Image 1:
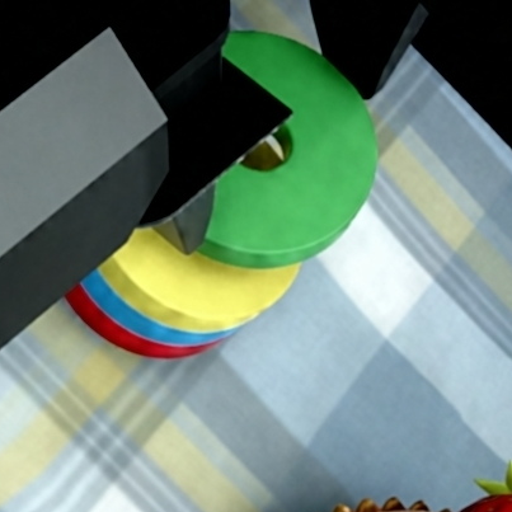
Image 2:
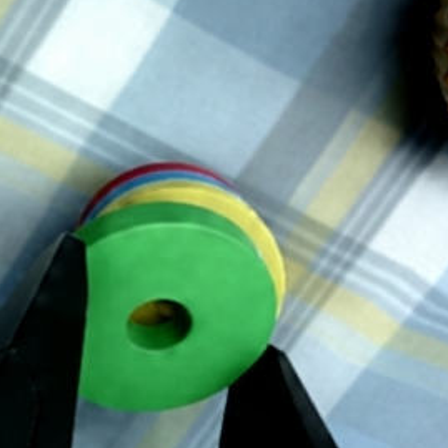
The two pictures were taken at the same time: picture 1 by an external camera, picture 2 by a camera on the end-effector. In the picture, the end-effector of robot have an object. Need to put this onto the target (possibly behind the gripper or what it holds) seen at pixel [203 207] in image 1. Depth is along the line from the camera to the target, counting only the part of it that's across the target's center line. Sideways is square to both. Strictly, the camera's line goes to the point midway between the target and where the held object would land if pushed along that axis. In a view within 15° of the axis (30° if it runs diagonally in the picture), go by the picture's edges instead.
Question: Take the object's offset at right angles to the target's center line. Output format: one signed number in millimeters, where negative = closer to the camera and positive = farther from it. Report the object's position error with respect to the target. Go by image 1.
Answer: 7.2

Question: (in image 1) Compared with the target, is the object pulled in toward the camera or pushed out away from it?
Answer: Pushed out

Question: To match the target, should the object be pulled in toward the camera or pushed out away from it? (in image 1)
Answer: Pulled in

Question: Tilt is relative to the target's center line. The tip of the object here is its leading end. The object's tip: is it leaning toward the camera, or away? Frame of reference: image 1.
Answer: away

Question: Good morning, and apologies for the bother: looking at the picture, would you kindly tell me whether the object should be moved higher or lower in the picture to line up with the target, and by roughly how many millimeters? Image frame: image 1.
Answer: Lower, by 1.0 mm

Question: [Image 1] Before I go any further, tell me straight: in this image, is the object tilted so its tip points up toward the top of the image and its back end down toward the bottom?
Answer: No

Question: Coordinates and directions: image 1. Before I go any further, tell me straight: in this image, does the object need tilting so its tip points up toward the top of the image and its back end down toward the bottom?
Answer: Yes
